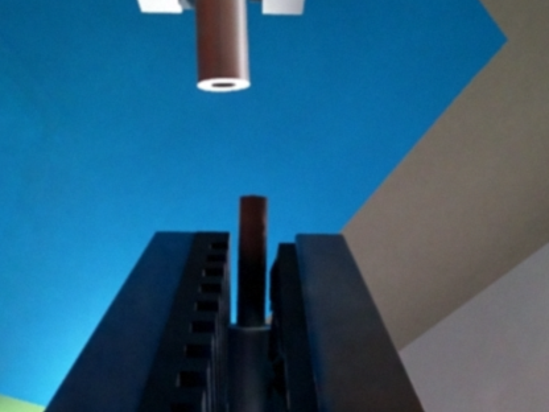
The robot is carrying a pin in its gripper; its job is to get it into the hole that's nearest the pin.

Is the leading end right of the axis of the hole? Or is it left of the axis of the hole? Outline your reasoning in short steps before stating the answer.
Leading end at (253, 194), hole at (223, 84)
Gap along the axis ≈ 13.8 mm
Pushed straight in, it lands at (256, 59)
Its miss has a component of 31.8 px right
Scale that way ≈ 8.68 px/mm
Offset = 31.8 / 8.68 = 3.7 mm
So: Right
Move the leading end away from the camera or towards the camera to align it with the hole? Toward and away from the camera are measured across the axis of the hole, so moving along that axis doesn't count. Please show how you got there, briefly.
Leading end at (253, 194), hole at (223, 84)
Gap along the axis ≈ 13.8 mm
Pushed straight in, it lands at (256, 59)
Its miss has a component of 25.4 px towards the camera
Scale that way ≈ 2.45 px/mm
Offset = 25.4 / 2.45 = 10.4 mm
So: Away
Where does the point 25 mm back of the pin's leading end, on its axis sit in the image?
(249, 409)
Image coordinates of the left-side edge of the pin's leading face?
(239, 194)
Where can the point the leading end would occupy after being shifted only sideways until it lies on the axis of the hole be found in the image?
(223, 199)
